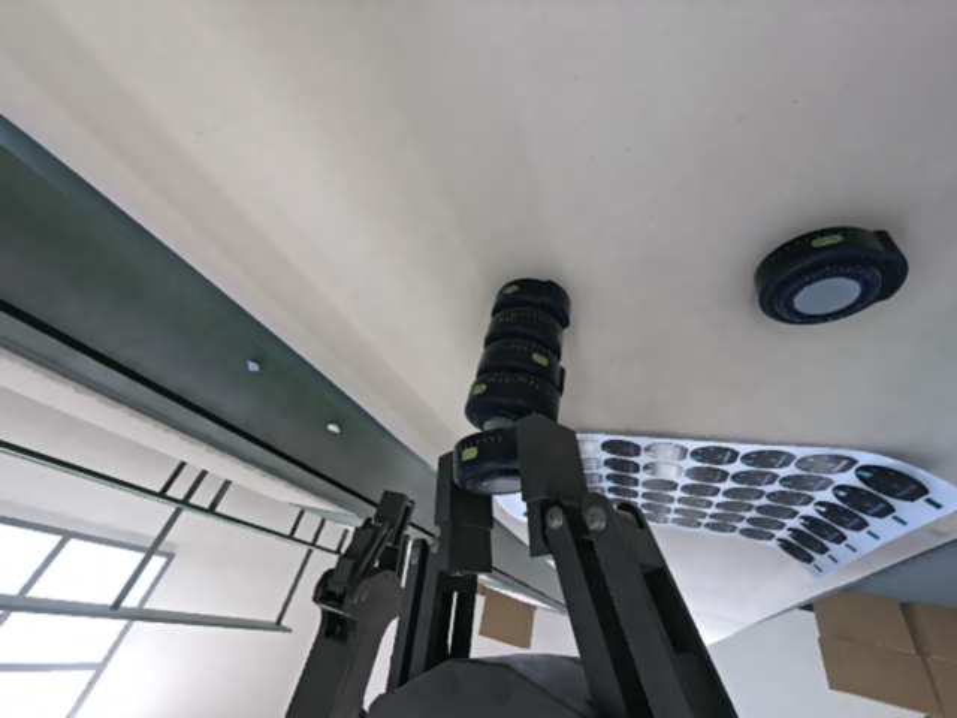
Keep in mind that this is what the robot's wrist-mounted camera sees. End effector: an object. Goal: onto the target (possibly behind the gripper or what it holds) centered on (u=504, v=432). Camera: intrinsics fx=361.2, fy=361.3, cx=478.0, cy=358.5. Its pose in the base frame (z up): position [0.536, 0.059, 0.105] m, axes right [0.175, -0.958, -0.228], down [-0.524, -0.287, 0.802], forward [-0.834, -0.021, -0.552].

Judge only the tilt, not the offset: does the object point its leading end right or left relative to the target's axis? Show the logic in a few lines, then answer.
Leading end at [502, 445]
10 mm back along its center line: [505, 478]
If it were straight, that would be at [496, 477]
The difference has a component of 9.6 px right
At about 3.43 px/mm, that's 9.6 / 3.43 = 2.8 mm
Its back end leans asin(2.8 / 10) = 16° that way, so its leading end points left
So: Left
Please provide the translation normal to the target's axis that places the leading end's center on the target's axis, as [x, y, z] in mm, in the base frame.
[-1.6, -0.1, 0.0]
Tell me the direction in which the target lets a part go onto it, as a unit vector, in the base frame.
[0.00, 0.00, -1.00]
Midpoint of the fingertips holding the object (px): [503, 453]
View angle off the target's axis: 67°
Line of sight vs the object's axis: 70°
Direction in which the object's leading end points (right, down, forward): [-0.05, -0.83, 0.56]
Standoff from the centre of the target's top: 5.1 mm
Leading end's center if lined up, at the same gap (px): [501, 447]
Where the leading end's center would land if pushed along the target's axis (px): [505, 430]
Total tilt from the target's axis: 16°
